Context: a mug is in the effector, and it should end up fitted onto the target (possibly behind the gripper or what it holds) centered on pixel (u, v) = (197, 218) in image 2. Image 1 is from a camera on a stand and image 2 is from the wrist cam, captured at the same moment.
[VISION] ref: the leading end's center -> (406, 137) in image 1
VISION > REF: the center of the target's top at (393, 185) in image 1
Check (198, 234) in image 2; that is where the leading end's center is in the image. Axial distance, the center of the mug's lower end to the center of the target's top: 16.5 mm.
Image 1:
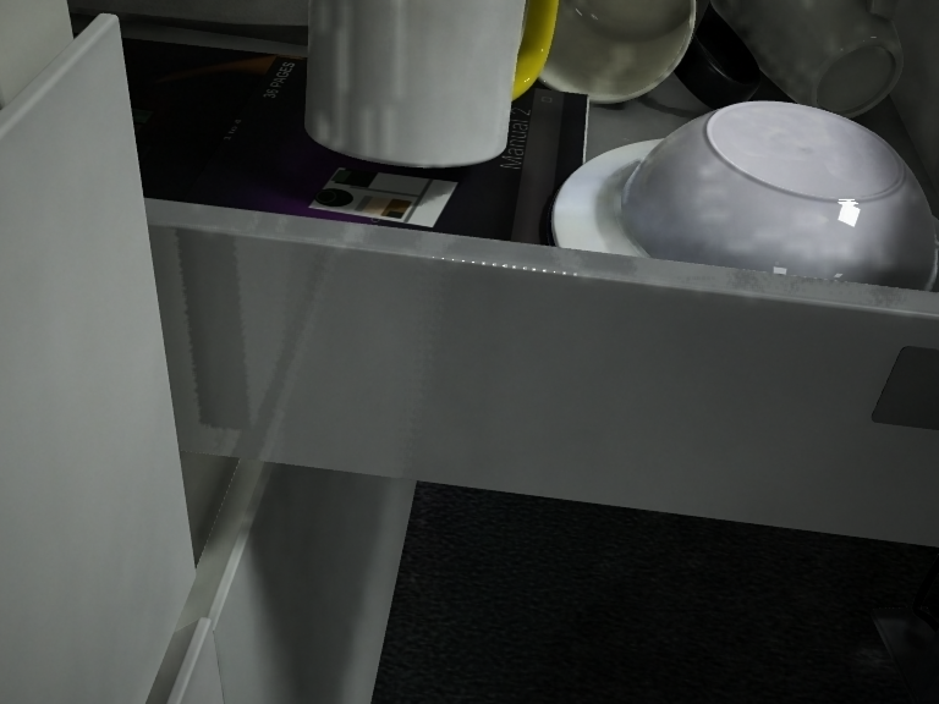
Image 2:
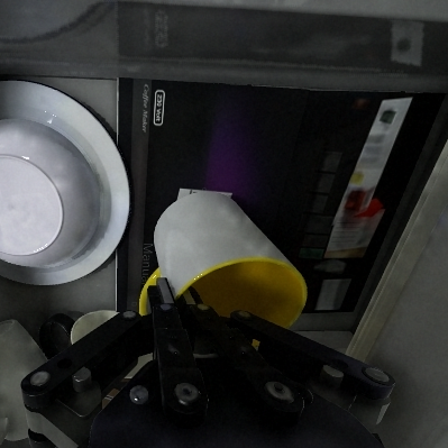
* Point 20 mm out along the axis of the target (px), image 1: (394, 140)
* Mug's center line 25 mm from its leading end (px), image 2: (205, 249)
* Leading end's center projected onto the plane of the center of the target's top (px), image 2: (193, 229)
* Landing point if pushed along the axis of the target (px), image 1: (404, 173)
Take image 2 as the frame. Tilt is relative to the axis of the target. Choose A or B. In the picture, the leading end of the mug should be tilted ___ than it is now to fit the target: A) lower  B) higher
A
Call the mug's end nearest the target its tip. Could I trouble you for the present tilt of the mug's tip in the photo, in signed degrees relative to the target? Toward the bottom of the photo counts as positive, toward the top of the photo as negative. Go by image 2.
-12°
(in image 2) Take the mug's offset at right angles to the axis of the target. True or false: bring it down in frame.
False
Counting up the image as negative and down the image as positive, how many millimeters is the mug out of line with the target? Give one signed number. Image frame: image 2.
+10.4 mm
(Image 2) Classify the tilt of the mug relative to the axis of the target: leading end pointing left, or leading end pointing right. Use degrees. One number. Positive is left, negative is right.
-1
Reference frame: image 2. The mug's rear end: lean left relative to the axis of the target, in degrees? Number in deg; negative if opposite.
+1
